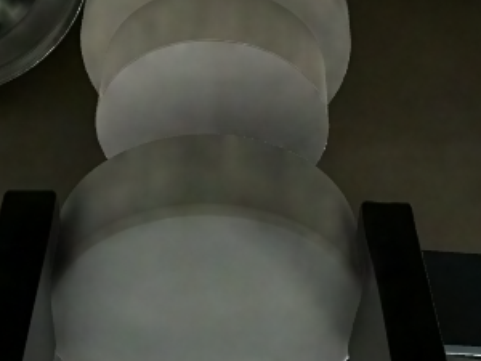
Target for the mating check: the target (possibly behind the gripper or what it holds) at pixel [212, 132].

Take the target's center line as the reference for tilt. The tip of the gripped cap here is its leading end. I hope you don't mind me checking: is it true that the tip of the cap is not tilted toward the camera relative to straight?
Yes
